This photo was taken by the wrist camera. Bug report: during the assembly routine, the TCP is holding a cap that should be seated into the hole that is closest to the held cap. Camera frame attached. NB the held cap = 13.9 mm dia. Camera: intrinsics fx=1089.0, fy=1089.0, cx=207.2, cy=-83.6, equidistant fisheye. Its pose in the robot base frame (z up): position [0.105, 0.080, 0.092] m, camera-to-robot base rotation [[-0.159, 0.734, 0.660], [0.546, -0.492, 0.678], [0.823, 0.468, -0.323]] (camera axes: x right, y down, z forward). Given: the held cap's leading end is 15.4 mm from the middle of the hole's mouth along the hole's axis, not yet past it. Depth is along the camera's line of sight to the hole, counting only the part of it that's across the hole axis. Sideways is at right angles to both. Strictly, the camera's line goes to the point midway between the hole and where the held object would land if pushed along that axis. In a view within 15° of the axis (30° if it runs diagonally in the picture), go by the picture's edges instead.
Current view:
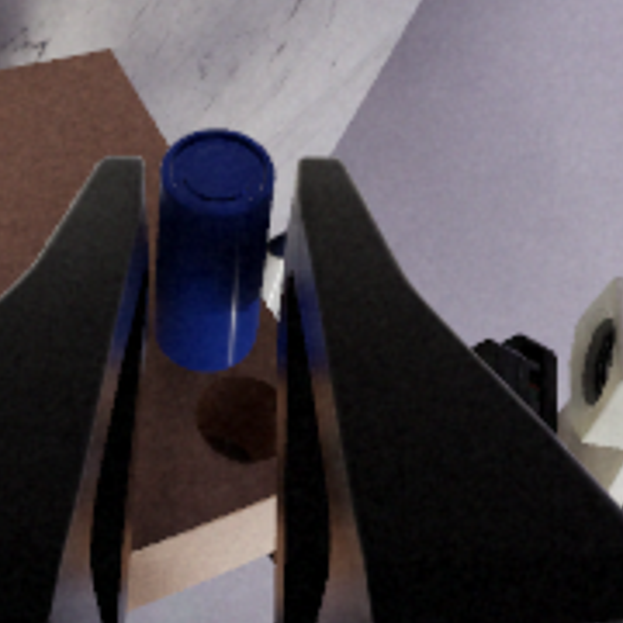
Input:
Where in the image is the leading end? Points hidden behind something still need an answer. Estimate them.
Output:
(205, 328)

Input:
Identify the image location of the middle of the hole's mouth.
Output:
(244, 418)

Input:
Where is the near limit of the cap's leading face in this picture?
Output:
(184, 368)

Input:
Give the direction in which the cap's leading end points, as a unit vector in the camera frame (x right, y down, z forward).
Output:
[-0.04, 0.80, 0.60]

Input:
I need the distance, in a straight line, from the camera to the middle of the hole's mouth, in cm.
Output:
16.2 cm

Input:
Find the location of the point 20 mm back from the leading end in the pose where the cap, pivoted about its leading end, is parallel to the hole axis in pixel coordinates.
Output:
(241, 243)

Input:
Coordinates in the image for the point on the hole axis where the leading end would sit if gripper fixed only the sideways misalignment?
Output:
(273, 367)

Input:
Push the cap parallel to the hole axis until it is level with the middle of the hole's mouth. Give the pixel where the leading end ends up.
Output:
(182, 381)

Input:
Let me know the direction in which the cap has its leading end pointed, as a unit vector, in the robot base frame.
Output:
[0.99, -0.01, 0.14]

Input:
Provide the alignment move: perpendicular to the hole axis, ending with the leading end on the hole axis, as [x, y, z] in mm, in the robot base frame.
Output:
[0.1, 0.6, 10.6]

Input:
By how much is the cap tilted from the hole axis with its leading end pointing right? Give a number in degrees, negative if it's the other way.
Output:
+9

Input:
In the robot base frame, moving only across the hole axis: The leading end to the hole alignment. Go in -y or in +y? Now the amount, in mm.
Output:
0.6 mm +y

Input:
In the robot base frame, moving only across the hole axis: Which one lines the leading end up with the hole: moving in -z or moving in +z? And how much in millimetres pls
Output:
10.6 mm +z

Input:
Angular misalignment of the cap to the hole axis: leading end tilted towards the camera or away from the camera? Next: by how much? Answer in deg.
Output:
5° away

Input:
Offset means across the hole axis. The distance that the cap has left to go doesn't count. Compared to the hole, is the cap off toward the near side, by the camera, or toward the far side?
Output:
Toward the far side, 1.2 mm.

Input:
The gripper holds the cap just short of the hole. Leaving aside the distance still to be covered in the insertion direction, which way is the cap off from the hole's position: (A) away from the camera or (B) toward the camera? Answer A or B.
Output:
A
